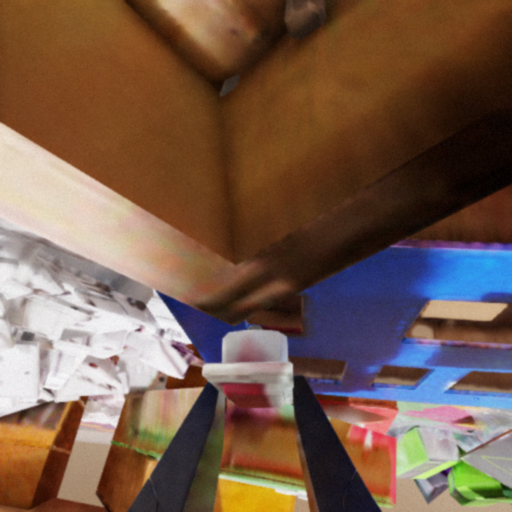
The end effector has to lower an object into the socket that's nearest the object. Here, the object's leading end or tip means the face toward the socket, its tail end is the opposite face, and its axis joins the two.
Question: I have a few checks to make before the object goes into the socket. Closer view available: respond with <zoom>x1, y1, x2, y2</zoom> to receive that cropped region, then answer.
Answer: <zoom>160, 260, 320, 420</zoom>
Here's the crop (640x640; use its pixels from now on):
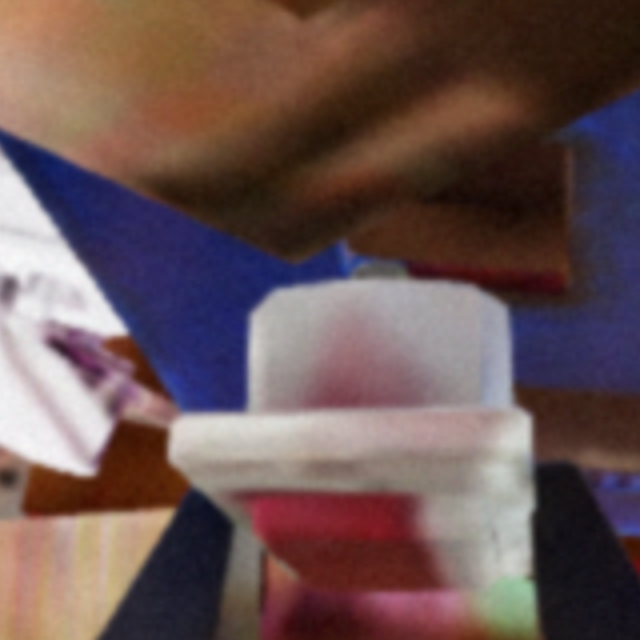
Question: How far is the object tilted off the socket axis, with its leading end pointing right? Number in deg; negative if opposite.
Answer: -7
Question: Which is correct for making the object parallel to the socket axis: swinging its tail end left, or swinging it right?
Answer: Left
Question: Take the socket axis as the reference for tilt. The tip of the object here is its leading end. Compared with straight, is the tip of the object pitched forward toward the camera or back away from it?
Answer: The tip is pitched forward toward the camera.
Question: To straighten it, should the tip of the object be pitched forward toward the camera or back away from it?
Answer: The tip should be pitched back away from the camera.
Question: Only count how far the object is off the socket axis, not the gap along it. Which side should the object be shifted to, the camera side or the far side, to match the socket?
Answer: The camera side, 4.3 mm.
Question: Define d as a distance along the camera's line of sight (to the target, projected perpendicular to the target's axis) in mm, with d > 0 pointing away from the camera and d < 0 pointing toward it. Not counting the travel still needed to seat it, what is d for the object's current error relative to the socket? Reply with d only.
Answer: 4.3
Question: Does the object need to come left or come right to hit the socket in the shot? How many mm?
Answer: Right, 4.4 mm
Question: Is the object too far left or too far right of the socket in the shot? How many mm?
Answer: Left, 4.4 mm
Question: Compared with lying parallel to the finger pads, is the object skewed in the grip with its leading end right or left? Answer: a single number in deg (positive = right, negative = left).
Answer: 1
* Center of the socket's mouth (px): [447, 217]
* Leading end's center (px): [386, 293]
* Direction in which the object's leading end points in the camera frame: [-0.01, -0.88, 0.47]
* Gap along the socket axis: 5.6 mm
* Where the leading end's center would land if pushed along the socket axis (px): [393, 230]
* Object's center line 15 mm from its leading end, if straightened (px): [365, 474]
